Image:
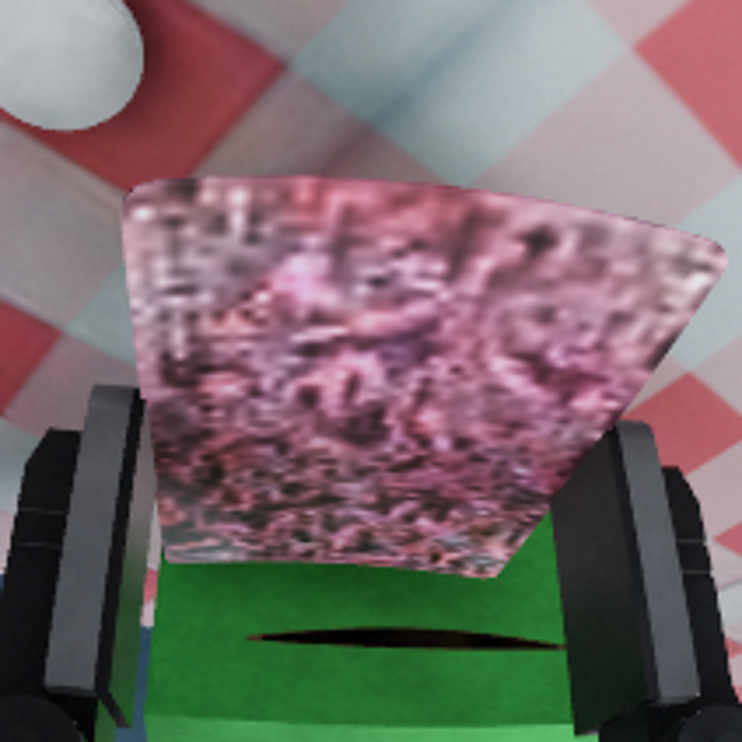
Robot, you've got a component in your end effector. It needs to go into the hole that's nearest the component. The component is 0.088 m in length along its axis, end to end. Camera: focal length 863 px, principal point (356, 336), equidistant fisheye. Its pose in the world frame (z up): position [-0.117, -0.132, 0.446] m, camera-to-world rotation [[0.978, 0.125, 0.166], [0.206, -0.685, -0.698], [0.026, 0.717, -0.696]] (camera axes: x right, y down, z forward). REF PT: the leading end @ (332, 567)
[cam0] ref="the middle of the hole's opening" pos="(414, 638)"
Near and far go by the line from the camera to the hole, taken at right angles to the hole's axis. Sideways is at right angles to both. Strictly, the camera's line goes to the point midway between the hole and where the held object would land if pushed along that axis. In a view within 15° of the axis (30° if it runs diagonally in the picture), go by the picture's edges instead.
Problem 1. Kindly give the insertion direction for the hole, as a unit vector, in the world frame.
[0.03, -1.00, 0.00]
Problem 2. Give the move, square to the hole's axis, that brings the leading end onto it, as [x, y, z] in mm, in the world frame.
[18.3, 0.6, 4.8]
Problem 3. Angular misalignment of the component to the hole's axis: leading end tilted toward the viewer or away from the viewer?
away
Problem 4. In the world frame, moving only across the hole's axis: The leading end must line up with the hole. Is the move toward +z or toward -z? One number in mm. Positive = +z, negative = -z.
4.8
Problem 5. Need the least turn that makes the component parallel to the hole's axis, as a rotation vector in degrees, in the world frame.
[-8, 0, -2]
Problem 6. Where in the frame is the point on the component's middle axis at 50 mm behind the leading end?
(379, 422)
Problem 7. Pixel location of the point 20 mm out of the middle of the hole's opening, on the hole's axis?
(441, 590)
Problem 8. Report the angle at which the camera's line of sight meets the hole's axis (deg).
27.9°
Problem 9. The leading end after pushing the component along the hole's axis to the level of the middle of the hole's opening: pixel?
(318, 611)
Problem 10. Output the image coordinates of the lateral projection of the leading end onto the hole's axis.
(437, 597)
